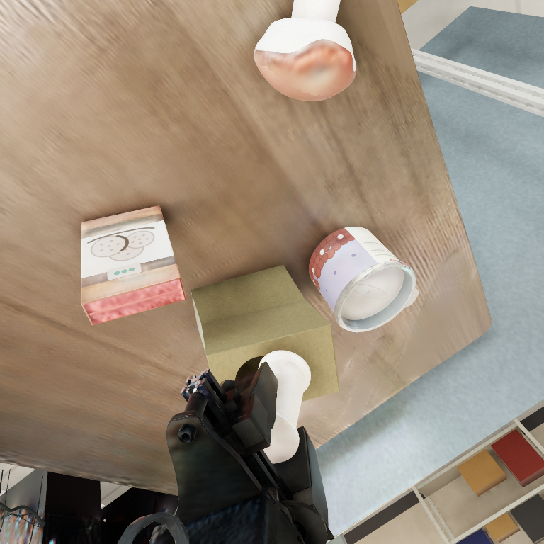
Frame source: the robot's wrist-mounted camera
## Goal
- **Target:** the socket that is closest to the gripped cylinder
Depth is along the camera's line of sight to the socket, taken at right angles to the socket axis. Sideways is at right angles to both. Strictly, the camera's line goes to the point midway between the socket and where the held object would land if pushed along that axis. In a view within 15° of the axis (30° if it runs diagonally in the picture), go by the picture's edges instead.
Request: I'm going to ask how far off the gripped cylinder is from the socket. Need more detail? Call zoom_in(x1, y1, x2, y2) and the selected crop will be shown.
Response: zoom_in(210, 290, 350, 430)
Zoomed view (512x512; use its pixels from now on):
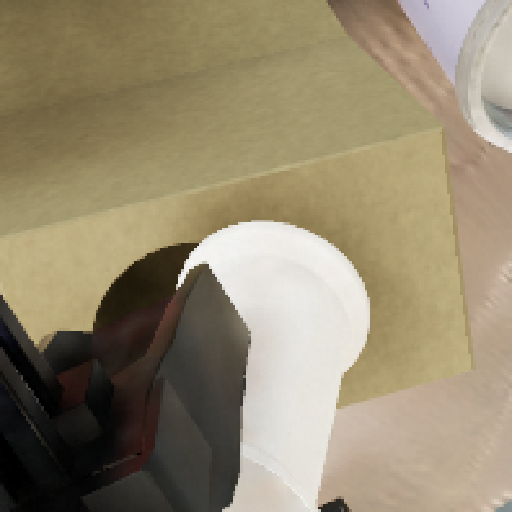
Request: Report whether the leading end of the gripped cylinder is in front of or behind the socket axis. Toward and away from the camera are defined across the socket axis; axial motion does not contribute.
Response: in front
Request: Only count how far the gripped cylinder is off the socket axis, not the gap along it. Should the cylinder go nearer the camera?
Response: No
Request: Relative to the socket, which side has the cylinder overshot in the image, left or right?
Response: Right
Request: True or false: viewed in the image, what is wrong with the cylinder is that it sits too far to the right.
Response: True
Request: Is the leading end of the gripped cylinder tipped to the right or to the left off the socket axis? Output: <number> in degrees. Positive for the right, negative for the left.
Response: +26
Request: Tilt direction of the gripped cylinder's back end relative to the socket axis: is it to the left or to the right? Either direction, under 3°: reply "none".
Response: left
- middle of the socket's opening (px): [185, 330]
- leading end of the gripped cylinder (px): [273, 304]
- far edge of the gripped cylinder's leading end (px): [308, 382]
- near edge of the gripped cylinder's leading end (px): [237, 223]
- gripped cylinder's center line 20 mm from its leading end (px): [249, 387]
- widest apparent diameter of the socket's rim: 191 px
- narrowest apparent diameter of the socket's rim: 166 px
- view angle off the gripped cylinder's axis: 37°
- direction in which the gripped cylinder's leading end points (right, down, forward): [0.20, -0.36, 0.91]
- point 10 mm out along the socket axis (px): [198, 361]
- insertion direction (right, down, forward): [-0.23, -0.22, 0.95]
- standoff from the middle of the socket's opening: 12 mm
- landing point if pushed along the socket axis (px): [255, 271]
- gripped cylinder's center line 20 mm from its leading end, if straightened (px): [309, 369]
